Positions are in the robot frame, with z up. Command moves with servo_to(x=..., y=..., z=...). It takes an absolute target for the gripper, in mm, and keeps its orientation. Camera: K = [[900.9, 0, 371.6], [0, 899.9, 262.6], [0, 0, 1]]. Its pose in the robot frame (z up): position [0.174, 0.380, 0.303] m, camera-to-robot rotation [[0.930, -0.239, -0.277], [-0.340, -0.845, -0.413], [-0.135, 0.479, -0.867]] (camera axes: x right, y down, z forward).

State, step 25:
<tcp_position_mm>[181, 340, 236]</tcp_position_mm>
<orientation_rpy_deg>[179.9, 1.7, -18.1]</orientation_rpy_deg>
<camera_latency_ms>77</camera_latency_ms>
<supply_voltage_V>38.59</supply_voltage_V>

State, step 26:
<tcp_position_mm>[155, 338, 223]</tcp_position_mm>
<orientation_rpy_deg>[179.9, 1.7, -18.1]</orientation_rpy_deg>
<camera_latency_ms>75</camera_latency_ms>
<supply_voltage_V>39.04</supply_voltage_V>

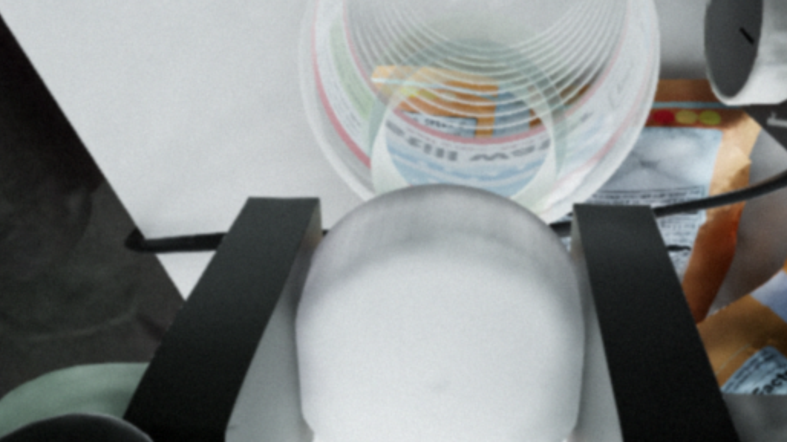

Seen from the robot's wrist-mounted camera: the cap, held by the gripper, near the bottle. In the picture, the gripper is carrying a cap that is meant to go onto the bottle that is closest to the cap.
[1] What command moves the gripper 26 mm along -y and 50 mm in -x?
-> servo_to(x=105, y=312, z=223)
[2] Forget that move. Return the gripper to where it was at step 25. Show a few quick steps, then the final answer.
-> Now at [155, 338, 223]
Move by [26, 2, 13]
x: 155 + 26 = 181
y: 338 + 2 = 340
z: 223 + 13 = 236
Final answer: servo_to(x=181, y=340, z=236)
